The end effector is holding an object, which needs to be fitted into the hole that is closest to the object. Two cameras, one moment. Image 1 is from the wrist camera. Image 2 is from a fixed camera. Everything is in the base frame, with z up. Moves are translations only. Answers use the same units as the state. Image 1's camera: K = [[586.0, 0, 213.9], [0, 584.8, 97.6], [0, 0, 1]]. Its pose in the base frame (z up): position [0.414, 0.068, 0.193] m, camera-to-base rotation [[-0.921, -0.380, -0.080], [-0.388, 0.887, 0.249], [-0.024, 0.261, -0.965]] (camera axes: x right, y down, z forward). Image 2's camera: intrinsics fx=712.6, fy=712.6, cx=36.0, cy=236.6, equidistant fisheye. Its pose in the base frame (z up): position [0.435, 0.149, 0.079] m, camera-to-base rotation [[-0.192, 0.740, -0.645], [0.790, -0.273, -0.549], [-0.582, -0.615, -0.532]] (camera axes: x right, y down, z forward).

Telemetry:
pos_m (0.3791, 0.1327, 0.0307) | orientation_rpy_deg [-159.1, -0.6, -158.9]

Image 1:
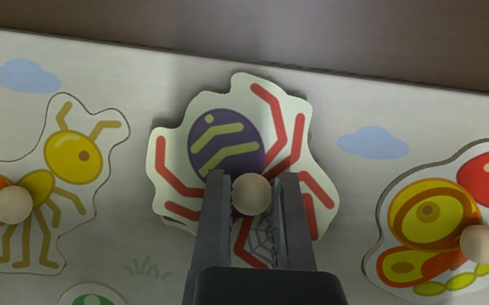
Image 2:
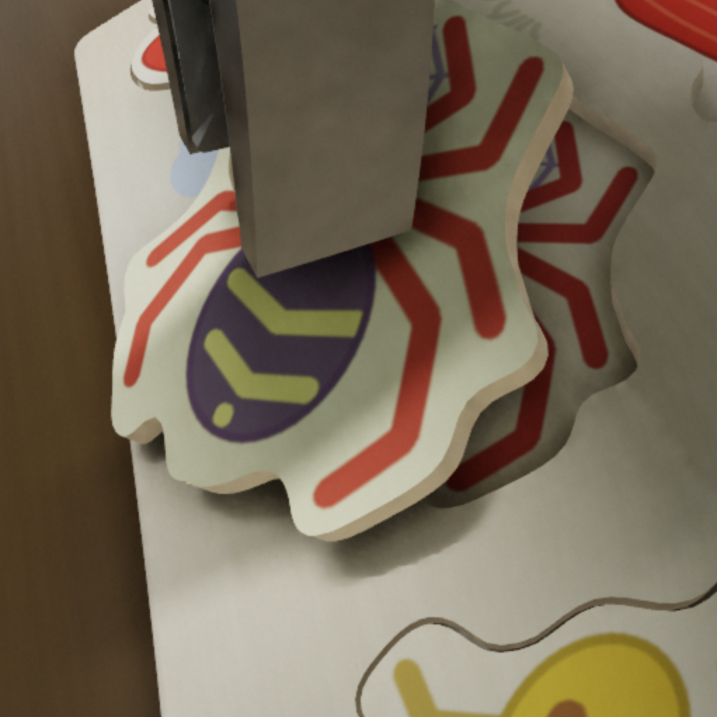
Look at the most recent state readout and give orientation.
[-159.1, -0.6, -158.9]

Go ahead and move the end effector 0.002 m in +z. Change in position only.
(0.0000, 0.0000, 0.0020)

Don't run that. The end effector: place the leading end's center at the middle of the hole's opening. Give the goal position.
(0.3736, 0.1430, 0.0185)
